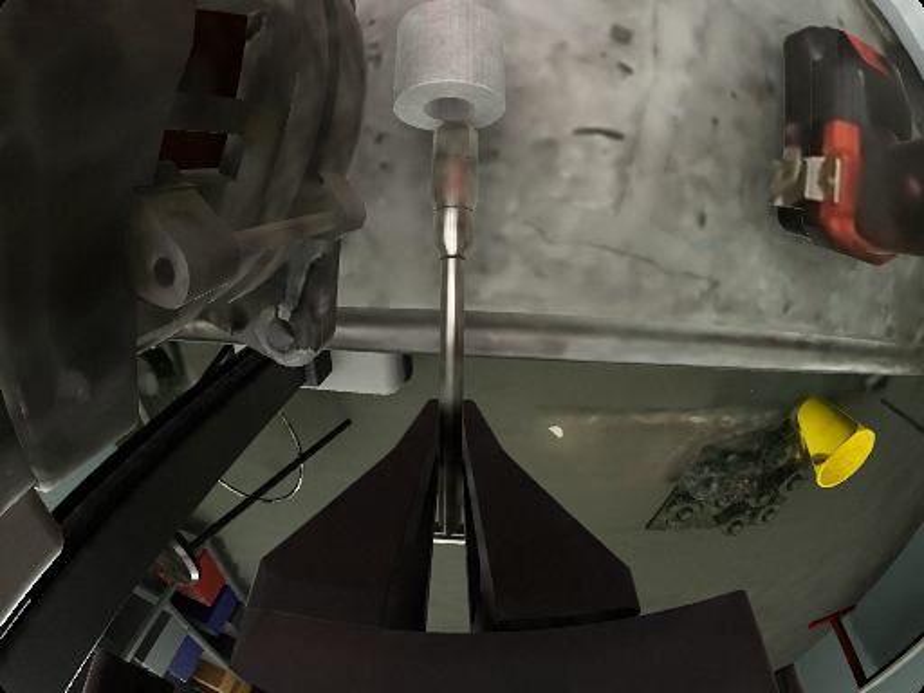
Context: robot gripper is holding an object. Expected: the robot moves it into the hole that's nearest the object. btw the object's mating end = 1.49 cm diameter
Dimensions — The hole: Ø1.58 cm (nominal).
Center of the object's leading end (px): [455, 133]
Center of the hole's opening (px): [449, 109]
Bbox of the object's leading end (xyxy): [433, 121, 477, 143]
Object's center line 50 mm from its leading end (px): [452, 274]
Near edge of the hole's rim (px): [448, 97]
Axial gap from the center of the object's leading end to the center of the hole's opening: 1.6 mm
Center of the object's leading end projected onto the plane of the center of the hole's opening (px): [455, 129]
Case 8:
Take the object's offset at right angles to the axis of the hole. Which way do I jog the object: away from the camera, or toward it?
toward
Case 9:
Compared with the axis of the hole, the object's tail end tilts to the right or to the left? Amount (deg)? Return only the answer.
Left, 1 degree
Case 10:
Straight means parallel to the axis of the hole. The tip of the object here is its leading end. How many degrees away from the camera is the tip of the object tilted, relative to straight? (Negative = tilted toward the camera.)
8°
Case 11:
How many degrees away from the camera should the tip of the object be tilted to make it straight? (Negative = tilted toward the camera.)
-8°
